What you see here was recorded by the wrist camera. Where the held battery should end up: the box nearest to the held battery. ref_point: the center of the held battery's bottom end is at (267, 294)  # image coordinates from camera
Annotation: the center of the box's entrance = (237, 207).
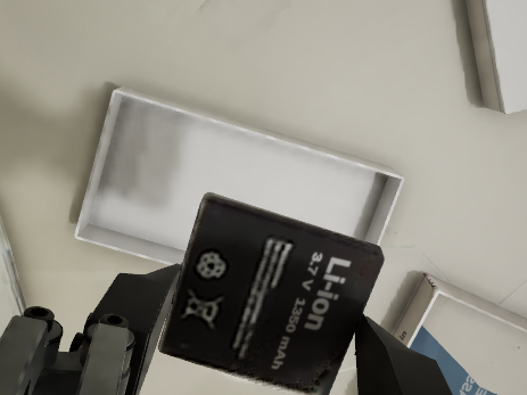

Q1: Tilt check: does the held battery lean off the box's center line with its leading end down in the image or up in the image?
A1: Up
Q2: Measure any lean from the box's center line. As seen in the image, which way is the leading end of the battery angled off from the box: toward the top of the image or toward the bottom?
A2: top
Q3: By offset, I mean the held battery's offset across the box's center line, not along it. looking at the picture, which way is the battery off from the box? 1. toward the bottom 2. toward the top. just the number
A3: 2
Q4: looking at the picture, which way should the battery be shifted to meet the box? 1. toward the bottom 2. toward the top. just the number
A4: 1
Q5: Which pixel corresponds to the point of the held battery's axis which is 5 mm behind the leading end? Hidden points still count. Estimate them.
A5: (266, 303)
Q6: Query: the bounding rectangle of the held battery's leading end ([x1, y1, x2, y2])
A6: [159, 189, 384, 390]
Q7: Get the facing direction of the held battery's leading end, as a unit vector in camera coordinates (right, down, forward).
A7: [0.08, -0.31, 0.95]
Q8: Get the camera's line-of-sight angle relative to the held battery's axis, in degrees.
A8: 29°
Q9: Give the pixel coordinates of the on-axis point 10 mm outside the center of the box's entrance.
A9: (237, 213)
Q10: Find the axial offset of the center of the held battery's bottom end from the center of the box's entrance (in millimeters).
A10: 152 mm
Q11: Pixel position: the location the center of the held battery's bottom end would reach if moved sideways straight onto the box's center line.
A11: (231, 341)
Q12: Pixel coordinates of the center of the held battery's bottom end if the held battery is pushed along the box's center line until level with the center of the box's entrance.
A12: (257, 180)
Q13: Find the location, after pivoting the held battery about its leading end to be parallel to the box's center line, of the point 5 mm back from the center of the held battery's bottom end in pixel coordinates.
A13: (268, 301)
